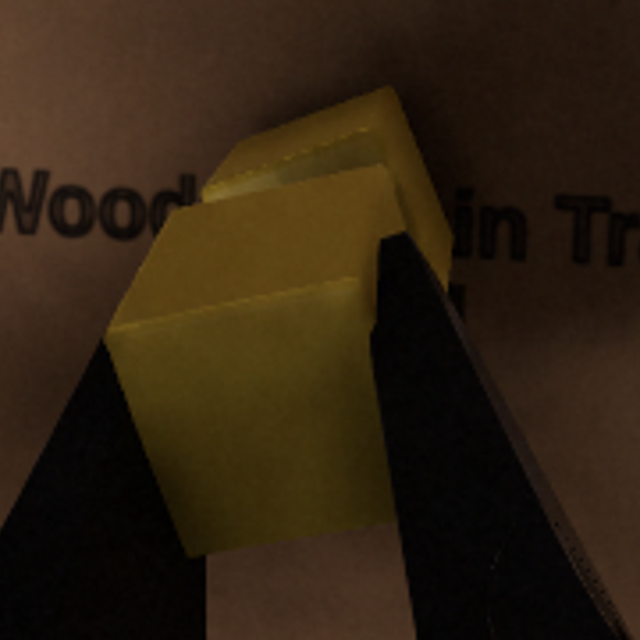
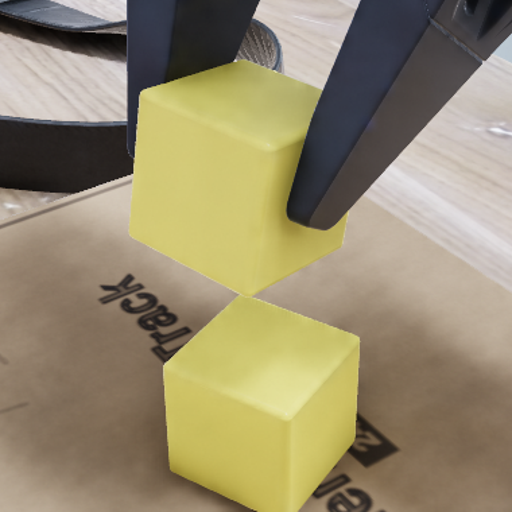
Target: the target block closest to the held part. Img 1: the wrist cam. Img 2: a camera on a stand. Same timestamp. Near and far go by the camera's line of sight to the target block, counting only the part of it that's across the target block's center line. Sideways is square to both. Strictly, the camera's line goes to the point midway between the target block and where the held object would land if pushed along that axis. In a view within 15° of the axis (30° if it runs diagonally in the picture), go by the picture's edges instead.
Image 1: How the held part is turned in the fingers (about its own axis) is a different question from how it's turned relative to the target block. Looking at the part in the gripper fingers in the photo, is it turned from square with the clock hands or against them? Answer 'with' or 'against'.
with
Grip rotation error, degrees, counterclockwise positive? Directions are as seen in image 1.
-6°
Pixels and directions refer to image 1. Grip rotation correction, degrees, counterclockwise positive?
+6°
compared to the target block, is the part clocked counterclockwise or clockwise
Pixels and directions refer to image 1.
clockwise
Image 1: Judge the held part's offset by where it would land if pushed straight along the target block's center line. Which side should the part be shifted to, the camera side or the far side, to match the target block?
The far side, 4.2 mm.
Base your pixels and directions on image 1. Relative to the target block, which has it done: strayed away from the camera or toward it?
toward
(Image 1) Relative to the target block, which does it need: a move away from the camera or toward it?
away
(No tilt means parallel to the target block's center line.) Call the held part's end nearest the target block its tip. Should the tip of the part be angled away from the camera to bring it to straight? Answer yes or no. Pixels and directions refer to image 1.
yes
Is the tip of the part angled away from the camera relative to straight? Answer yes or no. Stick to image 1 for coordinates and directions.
no
